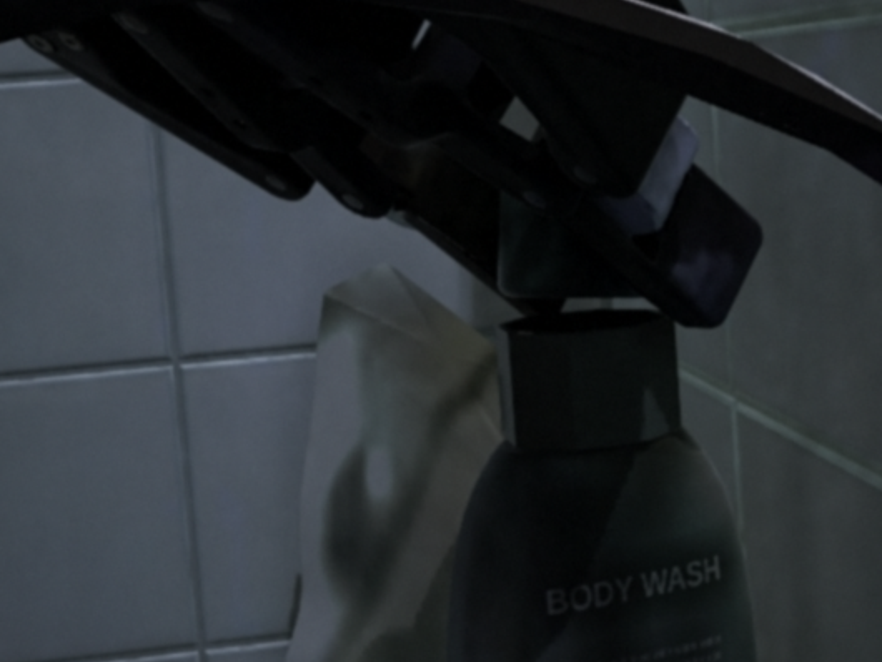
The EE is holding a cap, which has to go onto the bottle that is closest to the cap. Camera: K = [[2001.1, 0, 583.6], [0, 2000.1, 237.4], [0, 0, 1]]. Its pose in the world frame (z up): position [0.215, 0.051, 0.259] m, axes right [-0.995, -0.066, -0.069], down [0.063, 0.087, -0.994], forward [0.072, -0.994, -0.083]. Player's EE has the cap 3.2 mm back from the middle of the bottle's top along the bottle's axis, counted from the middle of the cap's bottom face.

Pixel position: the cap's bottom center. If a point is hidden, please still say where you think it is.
(601, 297)
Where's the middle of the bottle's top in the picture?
(582, 320)
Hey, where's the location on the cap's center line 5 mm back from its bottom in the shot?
(601, 269)
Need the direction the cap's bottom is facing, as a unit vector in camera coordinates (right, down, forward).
[-0.02, 1.00, -0.01]
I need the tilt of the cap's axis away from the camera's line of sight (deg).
89.1°
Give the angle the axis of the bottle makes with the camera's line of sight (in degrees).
82.9°
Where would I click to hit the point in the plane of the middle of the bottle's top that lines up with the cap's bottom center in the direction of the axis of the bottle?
(602, 315)
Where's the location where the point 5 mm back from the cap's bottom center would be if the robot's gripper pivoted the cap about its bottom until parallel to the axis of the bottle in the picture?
(599, 269)
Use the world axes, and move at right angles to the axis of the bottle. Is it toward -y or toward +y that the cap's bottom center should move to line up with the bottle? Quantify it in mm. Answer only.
+y, 4.5 mm
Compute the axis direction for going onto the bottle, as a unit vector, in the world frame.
[0.00, 0.00, -1.00]
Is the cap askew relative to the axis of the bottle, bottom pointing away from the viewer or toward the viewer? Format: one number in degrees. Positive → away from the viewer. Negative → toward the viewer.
-5.5
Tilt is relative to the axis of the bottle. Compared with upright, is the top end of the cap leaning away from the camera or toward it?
away
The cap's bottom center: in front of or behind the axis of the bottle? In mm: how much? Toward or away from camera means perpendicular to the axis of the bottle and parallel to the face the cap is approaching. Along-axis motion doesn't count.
Can't tell exactly from this view: somewhere between 2.0 mm in front and 8.0 mm behind. I'd look again from closer, or from another side.
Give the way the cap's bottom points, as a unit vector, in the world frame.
[0.08, 0.10, -0.99]
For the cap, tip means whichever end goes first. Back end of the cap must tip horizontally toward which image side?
Left
